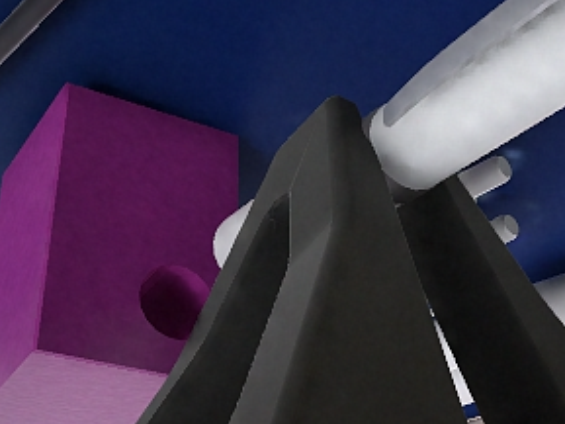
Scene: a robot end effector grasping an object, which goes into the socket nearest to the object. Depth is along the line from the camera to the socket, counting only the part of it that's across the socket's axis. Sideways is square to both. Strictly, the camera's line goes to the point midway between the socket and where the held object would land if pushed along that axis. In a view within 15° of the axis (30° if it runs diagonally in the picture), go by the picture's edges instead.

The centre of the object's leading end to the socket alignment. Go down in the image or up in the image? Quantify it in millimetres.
up, 1.8 mm
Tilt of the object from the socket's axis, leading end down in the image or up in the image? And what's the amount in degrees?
up, 5 degrees
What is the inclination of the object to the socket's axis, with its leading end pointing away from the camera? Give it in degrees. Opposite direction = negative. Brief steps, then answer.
Leading end at (248, 250)
50 mm back along its center line: (448, 117)
If it were straight, that would be at (446, 63)
The difference has a component of 32.1 px toward the camera
At about 5.02 px/mm, that's 32.1 / 5.02 = 6.4 mm
Its back end leans asin(6.4 / 50) = 7° that way, so its leading end points away from the camera
Answer: +7
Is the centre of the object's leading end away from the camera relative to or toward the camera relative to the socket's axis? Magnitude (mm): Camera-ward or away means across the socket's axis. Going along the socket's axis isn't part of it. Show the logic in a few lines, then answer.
Leading end at (248, 250), socket at (177, 301)
Gap along the axis ≈ 19.6 mm
Pushed straight in, it lands at (189, 305)
Its miss has a component of 6.1 px away from the camera
Scale that way ≈ 5.18 px/mm
Offset = 6.1 / 5.18 = 1.2 mm
Answer: away, 1.2 mm
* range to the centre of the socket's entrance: 18.3 cm
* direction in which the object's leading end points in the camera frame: [-0.56, 0.40, 0.73]
